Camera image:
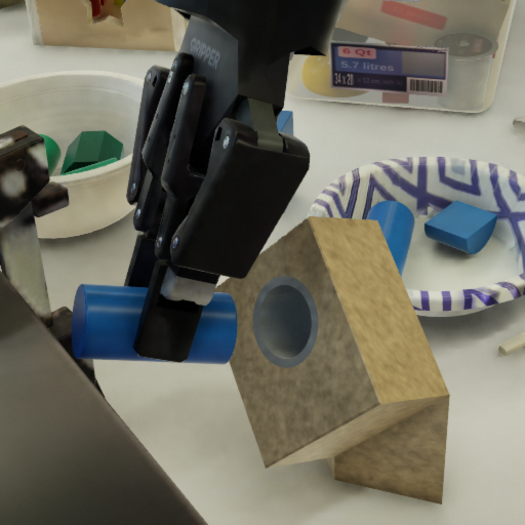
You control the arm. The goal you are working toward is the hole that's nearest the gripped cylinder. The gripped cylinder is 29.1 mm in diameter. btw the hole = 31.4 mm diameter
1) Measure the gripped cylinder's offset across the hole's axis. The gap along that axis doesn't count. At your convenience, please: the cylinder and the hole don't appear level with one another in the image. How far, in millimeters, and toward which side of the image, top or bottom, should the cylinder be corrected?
Toward the top, 1.9 mm
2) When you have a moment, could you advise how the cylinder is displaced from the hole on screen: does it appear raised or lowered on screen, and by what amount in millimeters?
Lowered, 1.9 mm
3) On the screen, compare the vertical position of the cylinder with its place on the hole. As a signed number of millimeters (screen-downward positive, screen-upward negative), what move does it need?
-1.9 mm
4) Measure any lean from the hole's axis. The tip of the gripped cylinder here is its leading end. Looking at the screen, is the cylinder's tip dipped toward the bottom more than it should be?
Yes
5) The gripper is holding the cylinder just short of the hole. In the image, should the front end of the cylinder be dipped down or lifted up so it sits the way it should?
up
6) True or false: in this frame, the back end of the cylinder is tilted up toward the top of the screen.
True
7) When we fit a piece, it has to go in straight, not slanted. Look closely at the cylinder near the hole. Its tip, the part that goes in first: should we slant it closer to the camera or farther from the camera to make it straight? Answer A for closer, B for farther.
B
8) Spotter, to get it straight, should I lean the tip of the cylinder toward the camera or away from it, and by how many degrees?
Away from the camera, 24°
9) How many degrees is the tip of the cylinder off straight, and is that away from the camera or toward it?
24°, toward the camera
